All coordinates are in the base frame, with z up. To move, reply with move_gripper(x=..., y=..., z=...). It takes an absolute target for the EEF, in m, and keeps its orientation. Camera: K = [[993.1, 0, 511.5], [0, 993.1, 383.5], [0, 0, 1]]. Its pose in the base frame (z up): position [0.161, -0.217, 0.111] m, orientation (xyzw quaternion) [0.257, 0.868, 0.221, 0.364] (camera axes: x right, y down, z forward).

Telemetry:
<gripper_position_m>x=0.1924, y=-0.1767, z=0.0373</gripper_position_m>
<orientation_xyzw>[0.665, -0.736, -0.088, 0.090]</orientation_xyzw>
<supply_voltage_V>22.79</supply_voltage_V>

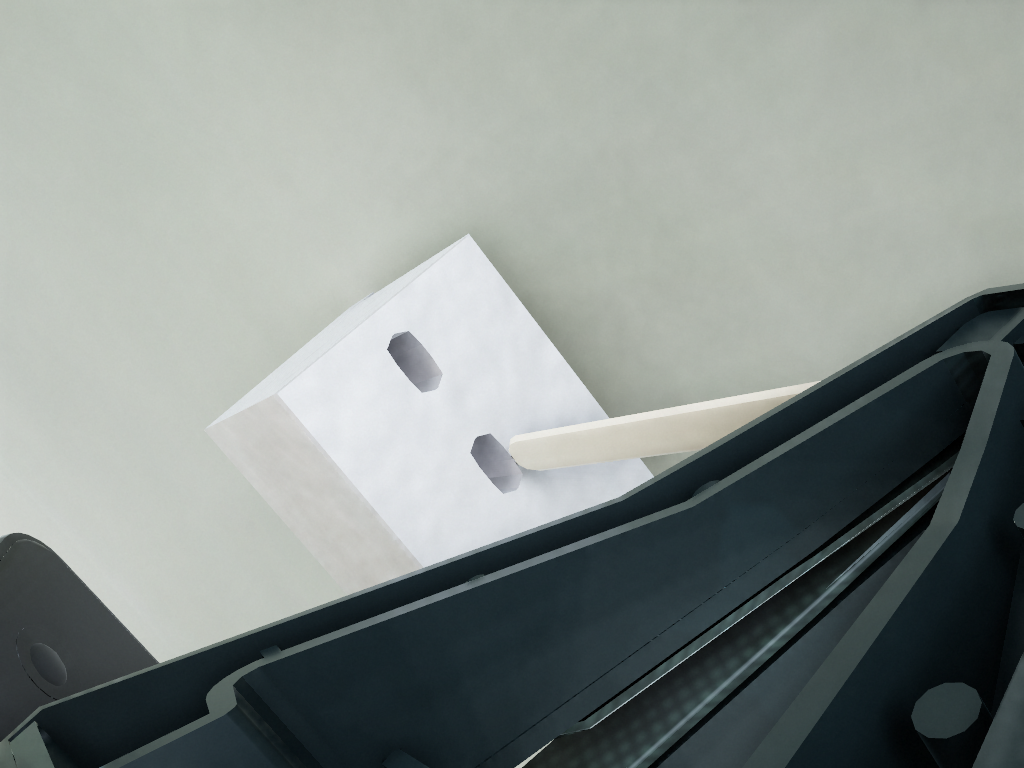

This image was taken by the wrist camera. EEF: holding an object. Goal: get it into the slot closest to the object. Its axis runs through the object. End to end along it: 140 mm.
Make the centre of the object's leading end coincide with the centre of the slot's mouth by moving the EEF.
move_gripper(x=0.1945, y=-0.1771, z=0.0388)
